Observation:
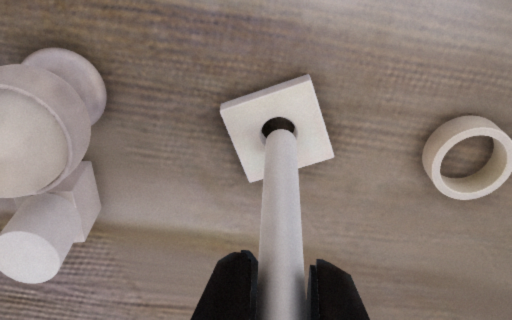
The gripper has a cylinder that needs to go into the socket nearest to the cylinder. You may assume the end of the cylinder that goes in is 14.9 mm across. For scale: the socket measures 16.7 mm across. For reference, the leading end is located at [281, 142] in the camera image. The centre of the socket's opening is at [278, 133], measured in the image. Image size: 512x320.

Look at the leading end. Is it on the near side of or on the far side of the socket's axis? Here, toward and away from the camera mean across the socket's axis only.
Far side

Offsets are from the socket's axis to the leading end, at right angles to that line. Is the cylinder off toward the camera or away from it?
away

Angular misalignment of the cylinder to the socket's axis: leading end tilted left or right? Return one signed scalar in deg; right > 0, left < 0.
2
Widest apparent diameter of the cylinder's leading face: 31 px
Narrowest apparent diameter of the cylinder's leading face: 27 px
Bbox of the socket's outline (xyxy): [261, 117, 296, 149]
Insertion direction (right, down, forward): [-0.01, -0.48, 0.88]
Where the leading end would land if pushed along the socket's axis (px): [280, 139]
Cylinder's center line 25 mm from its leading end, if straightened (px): [284, 168]
